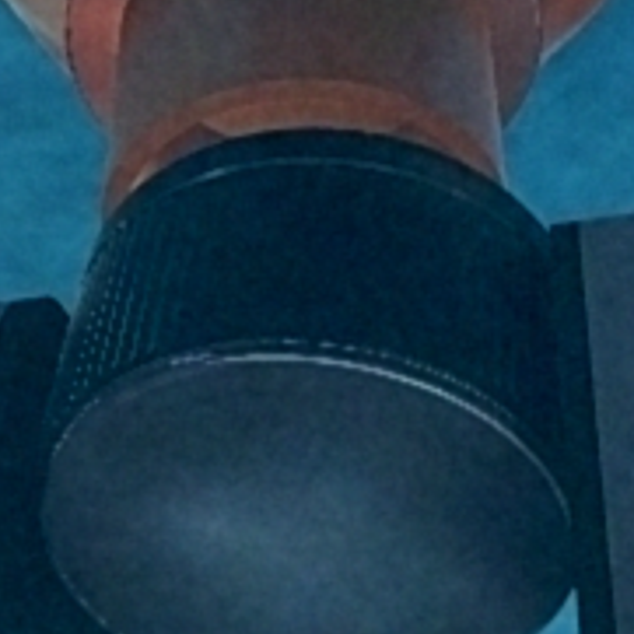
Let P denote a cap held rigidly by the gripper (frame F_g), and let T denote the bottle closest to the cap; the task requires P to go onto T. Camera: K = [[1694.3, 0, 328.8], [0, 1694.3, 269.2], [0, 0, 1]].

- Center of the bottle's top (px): x=305, y=230
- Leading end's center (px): x=329, y=325
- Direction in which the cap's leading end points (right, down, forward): [0.07, -0.66, 0.75]
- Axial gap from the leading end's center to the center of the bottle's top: 6 mm
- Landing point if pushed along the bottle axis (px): x=328, y=253
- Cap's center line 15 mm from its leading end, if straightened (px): x=331, y=539
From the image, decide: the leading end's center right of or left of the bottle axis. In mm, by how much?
Right, 1 mm
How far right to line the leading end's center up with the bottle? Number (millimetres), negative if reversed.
-1
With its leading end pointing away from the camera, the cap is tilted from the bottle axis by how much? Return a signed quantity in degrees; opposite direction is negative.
7.4
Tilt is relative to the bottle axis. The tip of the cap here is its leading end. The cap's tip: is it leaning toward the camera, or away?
away
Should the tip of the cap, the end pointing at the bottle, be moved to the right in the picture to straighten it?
No
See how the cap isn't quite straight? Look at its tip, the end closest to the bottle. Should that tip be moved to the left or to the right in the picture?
Left
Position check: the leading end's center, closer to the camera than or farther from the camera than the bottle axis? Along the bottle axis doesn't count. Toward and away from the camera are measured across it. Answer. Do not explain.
Farther
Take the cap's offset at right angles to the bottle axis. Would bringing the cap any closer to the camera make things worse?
No
